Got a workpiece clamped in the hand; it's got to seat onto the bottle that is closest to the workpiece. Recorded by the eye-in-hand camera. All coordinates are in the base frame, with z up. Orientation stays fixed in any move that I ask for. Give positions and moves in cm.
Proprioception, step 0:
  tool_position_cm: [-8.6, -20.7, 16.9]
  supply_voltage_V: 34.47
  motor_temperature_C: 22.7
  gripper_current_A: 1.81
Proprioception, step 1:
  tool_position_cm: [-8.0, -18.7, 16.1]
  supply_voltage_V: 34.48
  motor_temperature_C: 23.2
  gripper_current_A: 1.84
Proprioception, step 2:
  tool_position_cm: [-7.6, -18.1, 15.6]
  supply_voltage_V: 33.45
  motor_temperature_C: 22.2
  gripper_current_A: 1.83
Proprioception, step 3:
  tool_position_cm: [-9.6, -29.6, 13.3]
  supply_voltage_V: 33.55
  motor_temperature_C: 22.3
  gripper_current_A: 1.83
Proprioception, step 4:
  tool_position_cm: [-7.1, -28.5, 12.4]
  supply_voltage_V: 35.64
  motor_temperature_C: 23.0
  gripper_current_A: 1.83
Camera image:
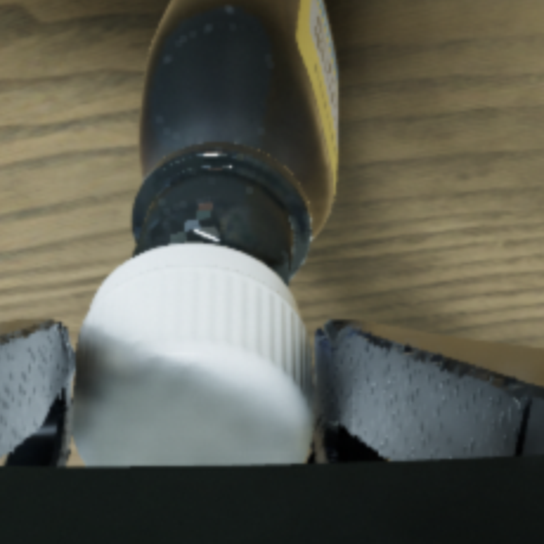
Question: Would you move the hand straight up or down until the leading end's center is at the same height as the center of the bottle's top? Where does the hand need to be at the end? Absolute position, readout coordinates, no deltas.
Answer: [-7.1, -28.5, 11.1]
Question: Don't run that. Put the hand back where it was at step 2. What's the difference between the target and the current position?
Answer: [-0.5, 10.4, 3.2]
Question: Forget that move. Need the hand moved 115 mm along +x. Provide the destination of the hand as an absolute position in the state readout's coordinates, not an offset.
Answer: [4.4, -28.5, 12.4]
